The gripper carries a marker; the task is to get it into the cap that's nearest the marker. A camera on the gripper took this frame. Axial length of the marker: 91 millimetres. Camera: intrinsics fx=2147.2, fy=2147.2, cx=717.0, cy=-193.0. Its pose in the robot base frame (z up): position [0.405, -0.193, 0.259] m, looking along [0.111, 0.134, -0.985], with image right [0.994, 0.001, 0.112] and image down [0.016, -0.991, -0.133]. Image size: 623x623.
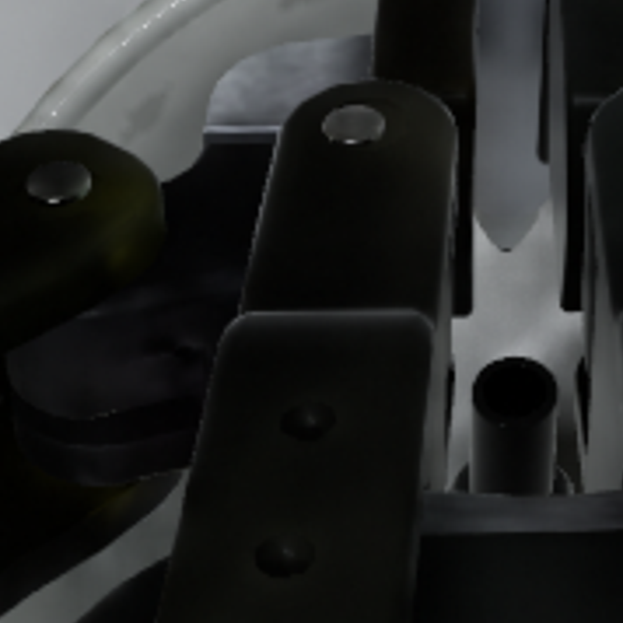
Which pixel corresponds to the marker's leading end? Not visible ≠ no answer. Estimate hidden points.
(505, 250)
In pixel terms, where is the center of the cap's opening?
(514, 390)
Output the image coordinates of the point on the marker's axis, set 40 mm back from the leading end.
(513, 39)
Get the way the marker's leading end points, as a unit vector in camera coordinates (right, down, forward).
[-0.09, 0.64, 0.76]
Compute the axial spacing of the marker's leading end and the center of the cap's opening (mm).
31 mm
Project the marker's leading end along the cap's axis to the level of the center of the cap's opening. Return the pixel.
(499, 427)
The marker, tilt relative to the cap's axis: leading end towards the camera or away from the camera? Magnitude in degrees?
Away, 12°
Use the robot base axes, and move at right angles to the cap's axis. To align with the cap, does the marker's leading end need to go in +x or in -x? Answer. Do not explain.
+x
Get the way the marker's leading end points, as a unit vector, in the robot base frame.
[0.00, -0.53, -0.85]
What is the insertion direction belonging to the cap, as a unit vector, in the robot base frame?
[0.00, -0.70, -0.72]
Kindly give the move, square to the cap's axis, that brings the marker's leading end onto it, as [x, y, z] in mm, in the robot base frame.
[1.7, 3.6, -3.5]
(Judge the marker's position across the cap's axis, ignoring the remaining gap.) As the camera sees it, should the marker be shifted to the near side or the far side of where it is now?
the far side
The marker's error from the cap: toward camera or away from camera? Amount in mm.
Toward camera, 5 mm.
